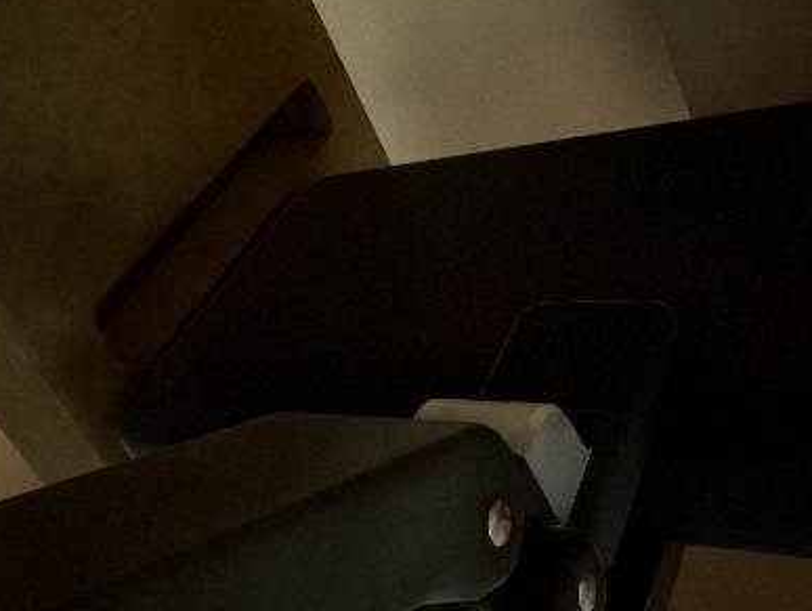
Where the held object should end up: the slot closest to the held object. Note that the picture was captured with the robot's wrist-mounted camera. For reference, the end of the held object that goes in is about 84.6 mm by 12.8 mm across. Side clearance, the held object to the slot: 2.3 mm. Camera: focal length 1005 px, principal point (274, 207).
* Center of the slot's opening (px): (231, 210)
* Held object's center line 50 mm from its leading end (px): (427, 299)
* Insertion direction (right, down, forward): [-0.75, 0.09, 0.65]
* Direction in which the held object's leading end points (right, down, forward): [-0.74, 0.10, 0.66]
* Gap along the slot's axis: 3.0 mm
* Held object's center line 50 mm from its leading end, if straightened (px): (429, 301)
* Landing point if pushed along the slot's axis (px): (218, 309)

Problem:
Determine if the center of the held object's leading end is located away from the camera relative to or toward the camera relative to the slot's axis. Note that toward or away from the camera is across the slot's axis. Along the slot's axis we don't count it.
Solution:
Toward

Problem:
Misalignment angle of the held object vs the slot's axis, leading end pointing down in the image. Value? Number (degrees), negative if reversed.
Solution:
0.6

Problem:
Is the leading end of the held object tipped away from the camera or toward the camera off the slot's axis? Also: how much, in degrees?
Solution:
Away, 0.6°

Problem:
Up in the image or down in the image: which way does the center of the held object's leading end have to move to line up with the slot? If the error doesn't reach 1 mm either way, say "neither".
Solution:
Up
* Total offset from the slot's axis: 22.0 mm
